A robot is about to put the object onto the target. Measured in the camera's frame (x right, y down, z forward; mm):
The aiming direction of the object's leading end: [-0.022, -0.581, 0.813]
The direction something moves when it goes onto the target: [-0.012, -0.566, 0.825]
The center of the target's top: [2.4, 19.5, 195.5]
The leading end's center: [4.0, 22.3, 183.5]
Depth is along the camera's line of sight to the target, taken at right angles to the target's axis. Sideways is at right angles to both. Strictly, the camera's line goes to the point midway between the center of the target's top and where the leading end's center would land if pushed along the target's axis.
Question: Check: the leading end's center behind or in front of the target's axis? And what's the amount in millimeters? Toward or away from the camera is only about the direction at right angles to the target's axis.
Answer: 4 mm in front
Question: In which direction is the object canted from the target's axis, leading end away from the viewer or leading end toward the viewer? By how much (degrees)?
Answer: 1° toward
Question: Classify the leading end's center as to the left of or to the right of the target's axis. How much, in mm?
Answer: 2 mm right
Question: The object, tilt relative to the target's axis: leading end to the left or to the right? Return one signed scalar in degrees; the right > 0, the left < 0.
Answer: -1
